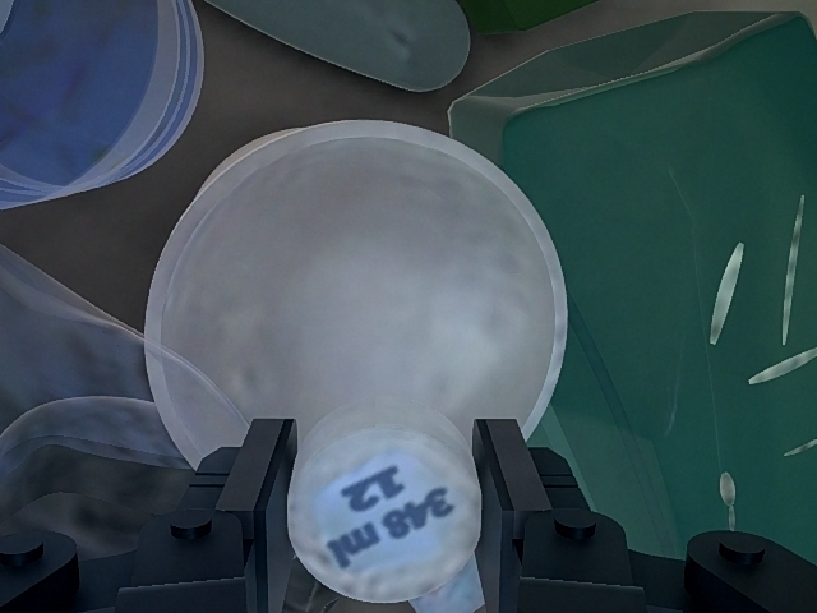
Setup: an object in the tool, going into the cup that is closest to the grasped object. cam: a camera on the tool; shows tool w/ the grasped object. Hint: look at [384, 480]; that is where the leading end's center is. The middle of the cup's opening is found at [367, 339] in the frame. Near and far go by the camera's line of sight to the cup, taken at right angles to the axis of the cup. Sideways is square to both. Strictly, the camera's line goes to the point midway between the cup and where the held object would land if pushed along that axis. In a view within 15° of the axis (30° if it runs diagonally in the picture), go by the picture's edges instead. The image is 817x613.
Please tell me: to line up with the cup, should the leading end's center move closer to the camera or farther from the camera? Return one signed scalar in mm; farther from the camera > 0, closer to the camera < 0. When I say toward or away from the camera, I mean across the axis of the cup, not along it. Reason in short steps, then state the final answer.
Leading end at [384, 480], cup at [367, 339]
Gap along the axis ≈ 13.5 mm
Pushed straight in, it lands at [369, 448]
Its miss has a component of 96.6 px farther from the camera
Scale that way ≈ 5.22 px/mm
Offset = 96.6 / 5.22 = 18.5 mm
So: -18.5

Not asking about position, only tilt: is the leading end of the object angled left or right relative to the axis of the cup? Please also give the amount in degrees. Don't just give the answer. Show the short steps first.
Leading end at [384, 480]
10 mm back along its center line: [384, 508]
If it were straight, that would be at [397, 506]
The difference has a component of 11.9 px left
At about 6.42 px/mm, that's 11.9 / 6.42 = 1.9 mm
Its back end leans asin(1.9 / 10) = 11° that way, so its leading end points right
So: 11 degrees right
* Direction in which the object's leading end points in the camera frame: [-0.03, -0.27, 0.96]
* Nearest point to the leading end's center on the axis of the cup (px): [382, 362]
